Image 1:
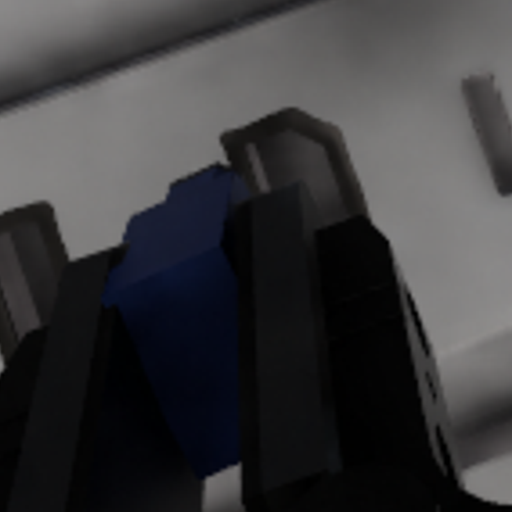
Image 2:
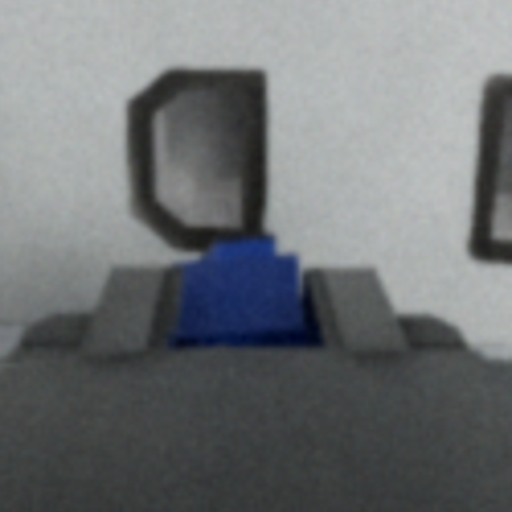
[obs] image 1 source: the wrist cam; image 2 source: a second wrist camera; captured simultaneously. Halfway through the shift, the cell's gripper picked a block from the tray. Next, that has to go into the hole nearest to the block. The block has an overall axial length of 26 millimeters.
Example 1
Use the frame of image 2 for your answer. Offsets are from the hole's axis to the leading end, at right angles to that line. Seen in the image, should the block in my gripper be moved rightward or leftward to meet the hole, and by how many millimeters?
Leftward, 6.9 mm

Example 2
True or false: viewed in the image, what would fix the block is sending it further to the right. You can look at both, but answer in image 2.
False

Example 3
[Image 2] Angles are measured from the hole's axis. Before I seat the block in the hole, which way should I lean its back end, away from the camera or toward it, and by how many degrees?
Away from the camera, by 11 degrees.

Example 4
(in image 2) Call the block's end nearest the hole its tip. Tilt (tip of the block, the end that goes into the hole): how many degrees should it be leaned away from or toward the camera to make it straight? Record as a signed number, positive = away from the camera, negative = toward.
-11°

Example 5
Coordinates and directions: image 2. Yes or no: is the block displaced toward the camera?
No
